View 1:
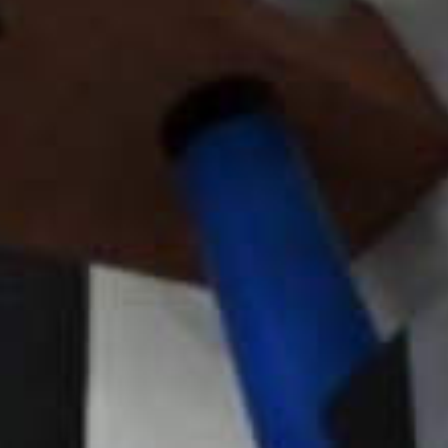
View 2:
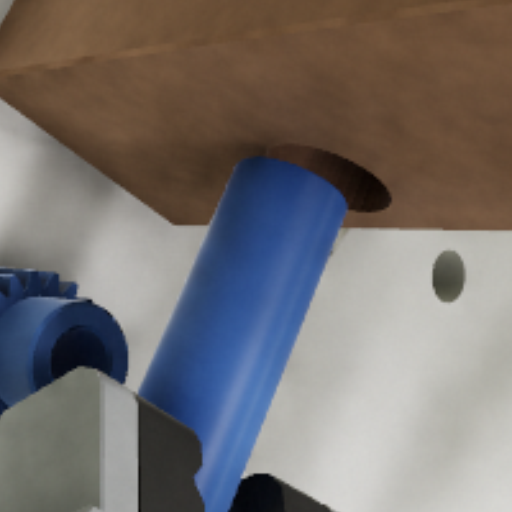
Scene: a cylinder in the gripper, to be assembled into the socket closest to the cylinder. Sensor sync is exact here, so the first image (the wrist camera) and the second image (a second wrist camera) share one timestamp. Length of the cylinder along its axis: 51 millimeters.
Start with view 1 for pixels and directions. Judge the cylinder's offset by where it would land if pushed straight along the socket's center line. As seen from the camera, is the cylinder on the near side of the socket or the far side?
far

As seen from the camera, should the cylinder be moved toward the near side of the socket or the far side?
near

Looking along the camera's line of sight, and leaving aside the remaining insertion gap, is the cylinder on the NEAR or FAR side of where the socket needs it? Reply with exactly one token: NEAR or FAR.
FAR
